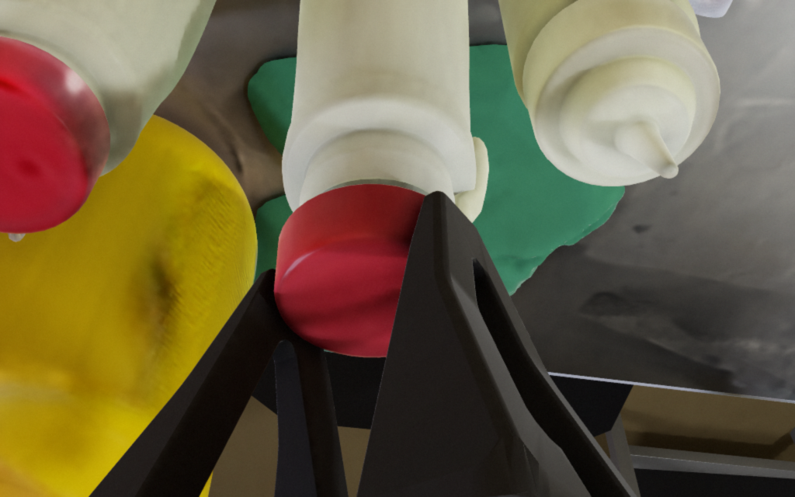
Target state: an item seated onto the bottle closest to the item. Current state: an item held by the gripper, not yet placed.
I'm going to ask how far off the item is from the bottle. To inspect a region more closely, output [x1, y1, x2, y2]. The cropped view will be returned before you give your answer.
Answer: [240, 120, 520, 400]
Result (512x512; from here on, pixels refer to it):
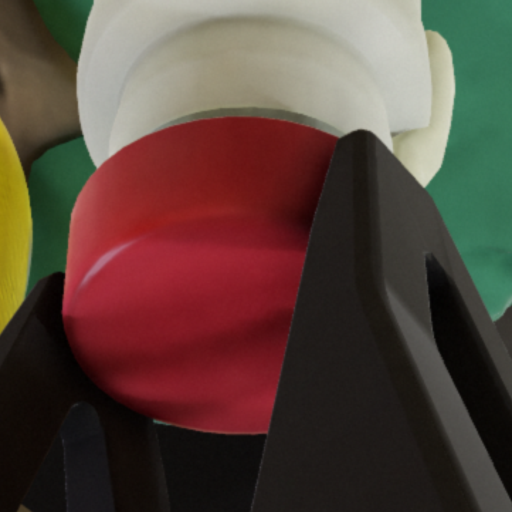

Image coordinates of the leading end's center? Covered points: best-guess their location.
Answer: [242, 240]

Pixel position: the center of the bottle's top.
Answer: [254, 223]

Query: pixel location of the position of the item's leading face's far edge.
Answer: [237, 347]

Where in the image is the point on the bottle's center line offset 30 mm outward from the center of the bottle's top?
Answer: [246, 418]

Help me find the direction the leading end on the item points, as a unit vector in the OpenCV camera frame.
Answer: [-0.01, -0.74, 0.68]

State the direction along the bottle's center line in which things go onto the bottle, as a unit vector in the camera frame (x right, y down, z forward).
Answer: [0.01, -0.65, 0.76]

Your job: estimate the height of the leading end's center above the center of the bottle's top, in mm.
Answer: 4.6

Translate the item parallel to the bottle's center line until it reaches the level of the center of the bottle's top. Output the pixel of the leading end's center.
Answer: [243, 214]

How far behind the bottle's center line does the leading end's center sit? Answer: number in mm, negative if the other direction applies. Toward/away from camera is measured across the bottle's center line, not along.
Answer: -1.3

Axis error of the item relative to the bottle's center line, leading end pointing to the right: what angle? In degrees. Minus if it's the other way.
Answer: -1

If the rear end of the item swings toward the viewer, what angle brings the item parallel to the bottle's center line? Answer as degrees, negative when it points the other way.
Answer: 7

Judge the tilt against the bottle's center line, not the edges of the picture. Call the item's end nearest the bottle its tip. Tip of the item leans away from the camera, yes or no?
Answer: No
